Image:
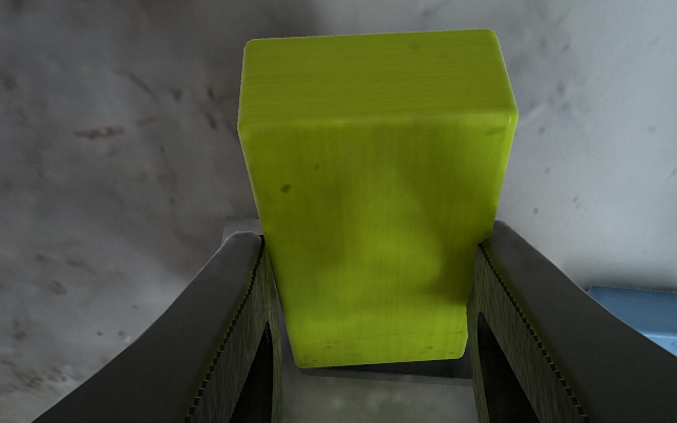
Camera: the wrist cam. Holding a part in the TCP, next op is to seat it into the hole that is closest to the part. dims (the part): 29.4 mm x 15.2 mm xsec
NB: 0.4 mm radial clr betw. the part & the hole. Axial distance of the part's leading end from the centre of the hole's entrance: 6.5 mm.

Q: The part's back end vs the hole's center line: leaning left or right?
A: Left
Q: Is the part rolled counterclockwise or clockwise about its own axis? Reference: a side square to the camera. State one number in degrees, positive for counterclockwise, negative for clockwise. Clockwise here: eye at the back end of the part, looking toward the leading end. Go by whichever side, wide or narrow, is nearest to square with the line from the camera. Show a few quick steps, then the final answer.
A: Across its leading end, its midline runs from (295, 332) to (458, 322)
Square to the camera, that would run from (295, 327) to (459, 326)
So it's rolled about 3° counterclockwise
Answer: 3
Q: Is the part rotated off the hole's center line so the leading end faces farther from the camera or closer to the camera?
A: Farther
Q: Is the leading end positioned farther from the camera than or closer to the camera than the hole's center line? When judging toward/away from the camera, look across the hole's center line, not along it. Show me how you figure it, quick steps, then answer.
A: Leading end at (377, 327), hole at (395, 340)
Gap along the axis ≈ 6.5 mm
Pushed straight in, it lands at (370, 349)
Its miss has a component of 17.0 px closer to the camera
Scale that way ≈ 4.03 px/mm
Offset = 17.0 / 4.03 = 4.2 mm
Answer: Closer
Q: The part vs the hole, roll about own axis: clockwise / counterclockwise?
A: Counterclockwise
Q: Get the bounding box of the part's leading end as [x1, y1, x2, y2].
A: [295, 286, 464, 371]
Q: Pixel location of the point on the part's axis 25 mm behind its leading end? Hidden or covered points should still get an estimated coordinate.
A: (376, 247)
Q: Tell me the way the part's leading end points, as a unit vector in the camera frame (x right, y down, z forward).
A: [0.01, 0.59, 0.81]
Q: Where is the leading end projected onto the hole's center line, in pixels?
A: (402, 317)
